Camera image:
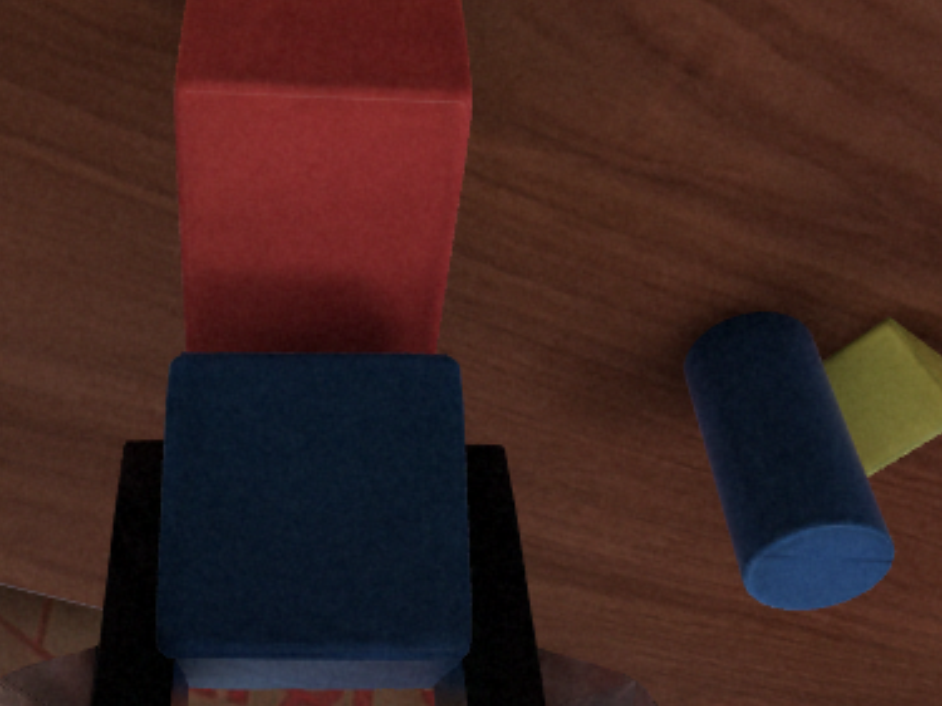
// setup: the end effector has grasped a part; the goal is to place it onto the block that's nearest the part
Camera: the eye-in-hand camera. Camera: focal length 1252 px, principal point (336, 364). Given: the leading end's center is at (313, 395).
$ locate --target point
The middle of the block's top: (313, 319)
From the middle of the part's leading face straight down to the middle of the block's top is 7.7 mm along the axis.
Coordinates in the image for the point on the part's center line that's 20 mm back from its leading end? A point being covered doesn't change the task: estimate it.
(312, 575)

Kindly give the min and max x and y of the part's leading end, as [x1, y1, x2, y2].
[164, 346, 463, 435]

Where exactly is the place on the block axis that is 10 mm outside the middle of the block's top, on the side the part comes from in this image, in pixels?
(312, 383)

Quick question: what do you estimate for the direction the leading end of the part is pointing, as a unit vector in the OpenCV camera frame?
[0.00, -0.94, 0.35]

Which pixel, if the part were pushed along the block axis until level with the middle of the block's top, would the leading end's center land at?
(313, 347)

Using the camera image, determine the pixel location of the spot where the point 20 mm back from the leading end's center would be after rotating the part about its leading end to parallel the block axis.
(312, 541)

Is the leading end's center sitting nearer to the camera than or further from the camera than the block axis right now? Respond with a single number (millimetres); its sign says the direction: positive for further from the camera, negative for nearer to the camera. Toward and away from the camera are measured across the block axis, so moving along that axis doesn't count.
4.3

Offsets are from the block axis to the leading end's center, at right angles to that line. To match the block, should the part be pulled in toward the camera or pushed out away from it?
Pulled in

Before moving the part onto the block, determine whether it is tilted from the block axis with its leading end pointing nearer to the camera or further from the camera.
nearer

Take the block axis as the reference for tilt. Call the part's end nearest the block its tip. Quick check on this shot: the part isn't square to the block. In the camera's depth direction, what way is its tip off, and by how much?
Toward the camera, 24°
